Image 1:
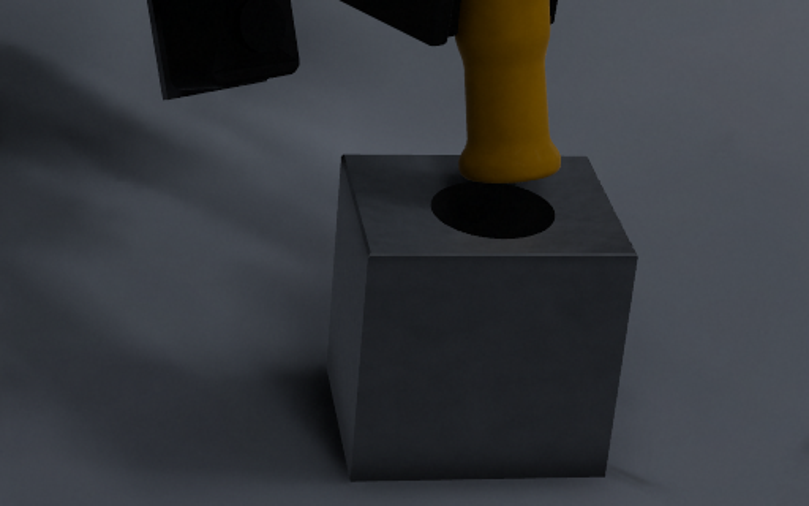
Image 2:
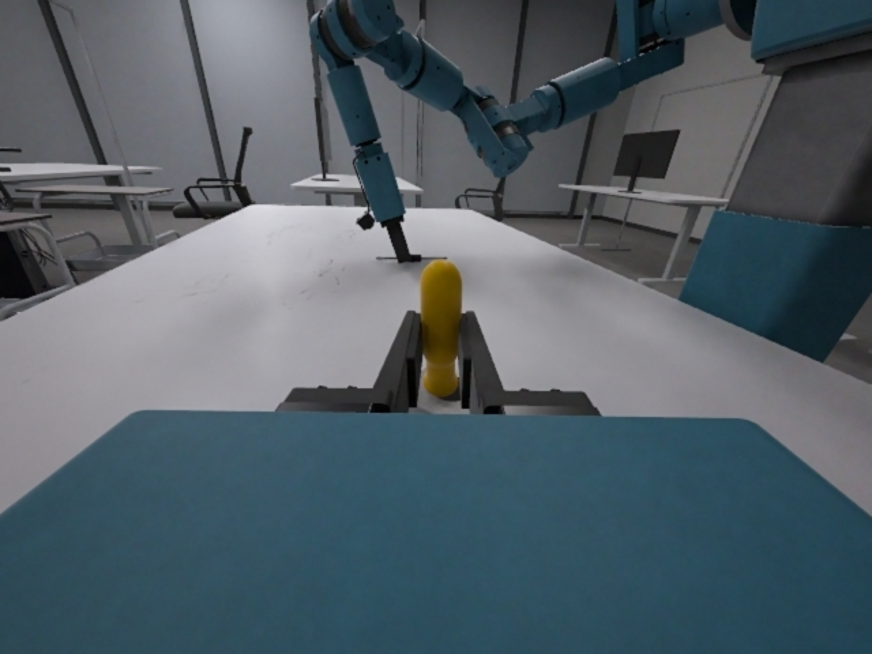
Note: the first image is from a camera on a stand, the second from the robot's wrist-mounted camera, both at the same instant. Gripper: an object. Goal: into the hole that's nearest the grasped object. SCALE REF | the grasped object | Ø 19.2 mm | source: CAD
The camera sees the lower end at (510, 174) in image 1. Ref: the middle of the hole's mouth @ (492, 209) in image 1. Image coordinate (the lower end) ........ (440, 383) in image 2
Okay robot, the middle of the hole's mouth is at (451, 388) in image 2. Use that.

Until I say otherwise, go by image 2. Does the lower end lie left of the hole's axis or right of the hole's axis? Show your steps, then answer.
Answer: Lower end at (440, 383), hole at (451, 388)
Gap along the axis ≈ 4.7 mm
Pushed straight in, it lands at (440, 390)
Its miss has a component of 10.7 px left
Scale that way ≈ 1.78 px/mm
Offset = 10.7 / 1.78 = 6.0 mm
=> left

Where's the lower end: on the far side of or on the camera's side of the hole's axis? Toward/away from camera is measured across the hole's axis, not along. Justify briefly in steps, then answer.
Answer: Image 2: lower end at (440, 383), hole at (451, 388)
Image 1: lower end at (510, 174), hole at (492, 209)
Let g be the gap along the axis, d the offset away from image 2's camera, and s the offset to the right in image 2
s ≈ -6.0 mm
In image 2 it looks 1.9 mm out along the axis: 0.8 g + 0.6 d + 0.01 s = 1.9
In image 1 it looks 7.0 mm out along the axis: 0.89 g - 0.33 d - 0.3 s = 7.0
Solving: g = 4.7 mm, d = -3.0 mm
=> camera's side

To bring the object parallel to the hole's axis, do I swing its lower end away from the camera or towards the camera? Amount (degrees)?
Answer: towards, 16°

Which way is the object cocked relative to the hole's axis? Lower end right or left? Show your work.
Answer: Lower end at (440, 383)
50 mm back along its center line: (441, 314)
If it were straight, that would be at (446, 299)
The difference has a component of 3.6 px left
At about 2.15 px/mm, that's 3.6 / 2.15 = 1.7 mm
Its top leans asin(1.7 / 50) = 2° that way, so its lower end points right
=> right
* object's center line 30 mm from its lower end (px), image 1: (501, 14)
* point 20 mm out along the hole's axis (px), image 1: (503, 111)
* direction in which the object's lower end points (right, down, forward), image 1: [0.07, 0.97, 0.24]
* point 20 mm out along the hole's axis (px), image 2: (453, 358)
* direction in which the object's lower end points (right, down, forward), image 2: [0.01, 0.73, 0.68]
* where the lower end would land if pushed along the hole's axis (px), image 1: (507, 196)

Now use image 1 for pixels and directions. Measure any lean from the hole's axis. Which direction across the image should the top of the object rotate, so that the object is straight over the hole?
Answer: Right

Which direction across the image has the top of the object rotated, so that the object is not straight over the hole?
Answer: Left
